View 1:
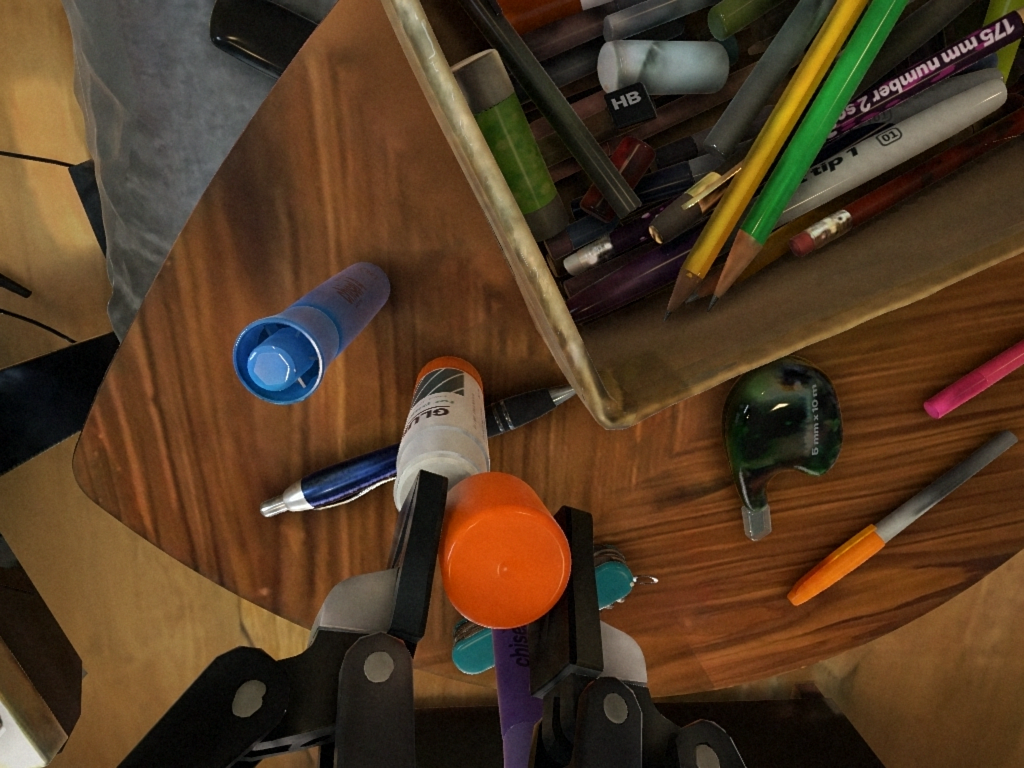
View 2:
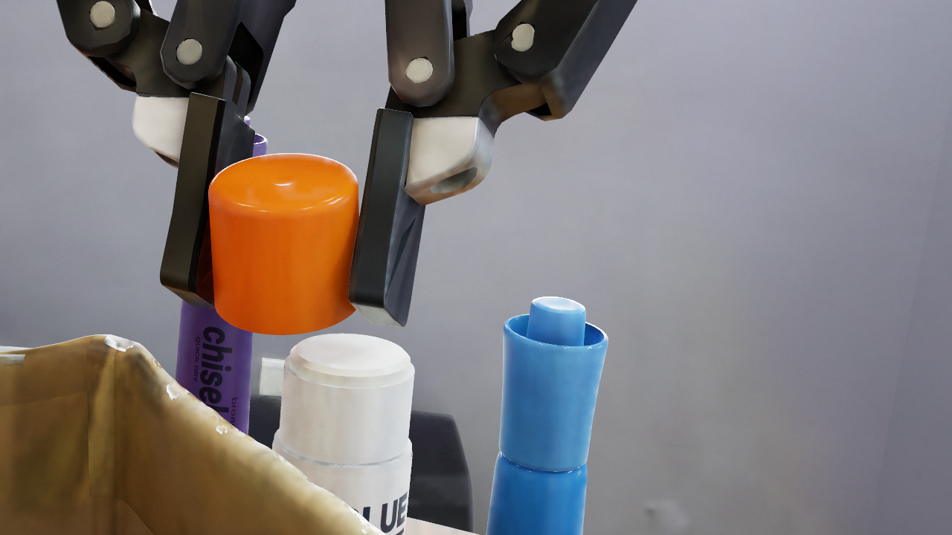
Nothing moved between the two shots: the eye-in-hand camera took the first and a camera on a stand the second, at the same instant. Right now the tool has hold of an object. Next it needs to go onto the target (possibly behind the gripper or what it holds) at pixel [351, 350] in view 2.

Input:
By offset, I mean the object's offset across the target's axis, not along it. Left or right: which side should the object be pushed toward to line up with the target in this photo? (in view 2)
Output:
right
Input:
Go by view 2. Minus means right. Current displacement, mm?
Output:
13 mm
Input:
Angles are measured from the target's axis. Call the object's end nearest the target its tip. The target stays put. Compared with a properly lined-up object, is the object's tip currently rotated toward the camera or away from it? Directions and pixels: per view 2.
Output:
The tip is rotated 10° away from the camera.
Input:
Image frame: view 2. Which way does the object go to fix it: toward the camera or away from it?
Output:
Toward the camera, 2 mm.
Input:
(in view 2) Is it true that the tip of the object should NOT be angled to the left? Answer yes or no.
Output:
no
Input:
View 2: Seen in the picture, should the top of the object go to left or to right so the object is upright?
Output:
right
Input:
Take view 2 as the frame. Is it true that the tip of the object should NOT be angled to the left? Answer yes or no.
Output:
no
